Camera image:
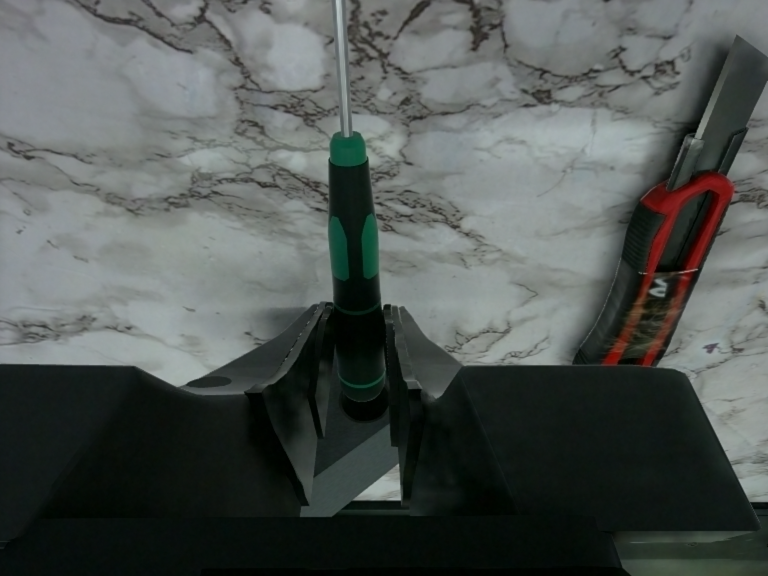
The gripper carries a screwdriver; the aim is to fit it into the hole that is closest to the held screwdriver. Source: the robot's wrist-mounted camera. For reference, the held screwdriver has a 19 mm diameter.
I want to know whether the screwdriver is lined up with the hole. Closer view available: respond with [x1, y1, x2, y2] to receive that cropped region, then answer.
[240, 230, 440, 430]
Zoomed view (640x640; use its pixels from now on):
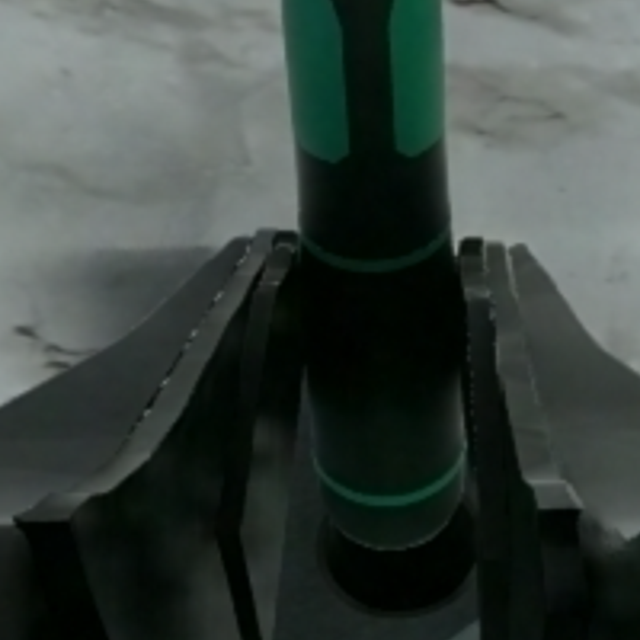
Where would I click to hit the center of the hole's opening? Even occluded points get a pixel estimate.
(401, 542)
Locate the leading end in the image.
(392, 500)
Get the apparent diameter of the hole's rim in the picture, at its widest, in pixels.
155 px
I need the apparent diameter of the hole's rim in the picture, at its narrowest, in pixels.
131 px
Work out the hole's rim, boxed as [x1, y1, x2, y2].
[323, 479, 478, 611]
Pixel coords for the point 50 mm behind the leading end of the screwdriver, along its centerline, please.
(374, 204)
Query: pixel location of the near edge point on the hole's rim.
(406, 610)
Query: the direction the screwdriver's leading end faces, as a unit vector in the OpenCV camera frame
[0.01, 0.77, 0.64]
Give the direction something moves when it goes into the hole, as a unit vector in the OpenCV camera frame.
[0.01, 0.76, 0.65]
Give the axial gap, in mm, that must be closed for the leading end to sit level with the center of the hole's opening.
6 mm
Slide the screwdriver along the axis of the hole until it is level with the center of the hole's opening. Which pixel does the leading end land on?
(395, 529)
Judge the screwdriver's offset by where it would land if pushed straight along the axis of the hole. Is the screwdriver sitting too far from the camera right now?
Yes
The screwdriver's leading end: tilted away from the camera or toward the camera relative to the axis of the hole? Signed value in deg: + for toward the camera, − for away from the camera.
0.7
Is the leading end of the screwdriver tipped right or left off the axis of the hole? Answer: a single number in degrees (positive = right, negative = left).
-0.4
